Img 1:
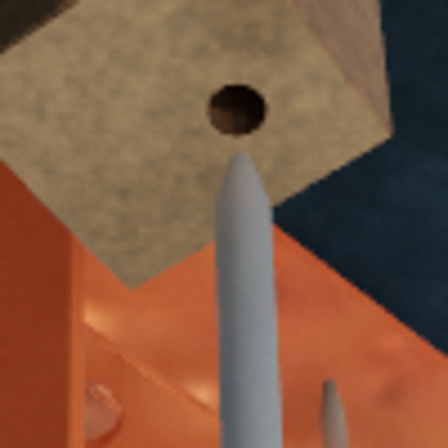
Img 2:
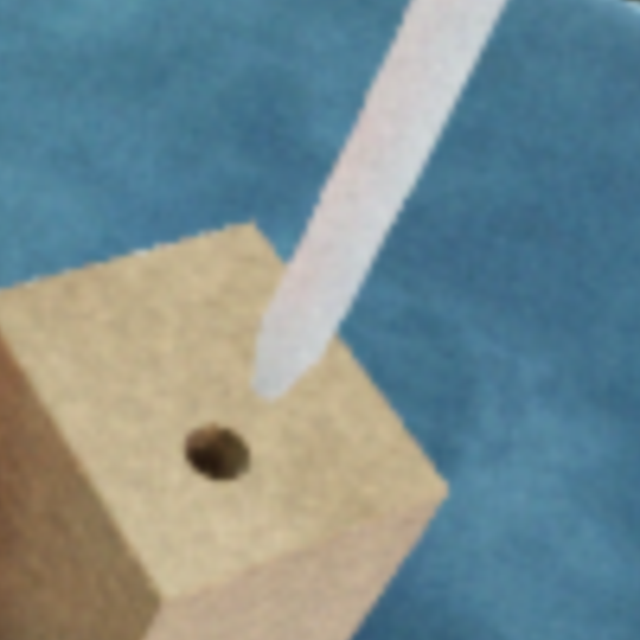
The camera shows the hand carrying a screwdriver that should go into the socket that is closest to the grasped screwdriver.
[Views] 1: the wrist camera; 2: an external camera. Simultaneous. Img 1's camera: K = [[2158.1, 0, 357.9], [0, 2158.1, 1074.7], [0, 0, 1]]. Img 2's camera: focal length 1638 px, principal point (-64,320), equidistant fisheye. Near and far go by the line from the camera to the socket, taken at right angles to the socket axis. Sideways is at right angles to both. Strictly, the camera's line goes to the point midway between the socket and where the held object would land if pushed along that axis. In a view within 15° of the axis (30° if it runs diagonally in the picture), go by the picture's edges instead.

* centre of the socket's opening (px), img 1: (236,110)
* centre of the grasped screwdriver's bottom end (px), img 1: (240,163)
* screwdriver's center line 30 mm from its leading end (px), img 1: (248,370)
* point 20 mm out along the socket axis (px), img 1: (244,244)
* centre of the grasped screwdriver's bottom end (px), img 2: (266,387)
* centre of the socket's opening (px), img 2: (217,453)
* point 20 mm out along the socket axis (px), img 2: (283,308)
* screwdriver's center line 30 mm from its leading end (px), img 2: (395,131)
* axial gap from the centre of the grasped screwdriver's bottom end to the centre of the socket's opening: 10.1 mm
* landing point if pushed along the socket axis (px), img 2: (233,456)
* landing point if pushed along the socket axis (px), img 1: (236,97)
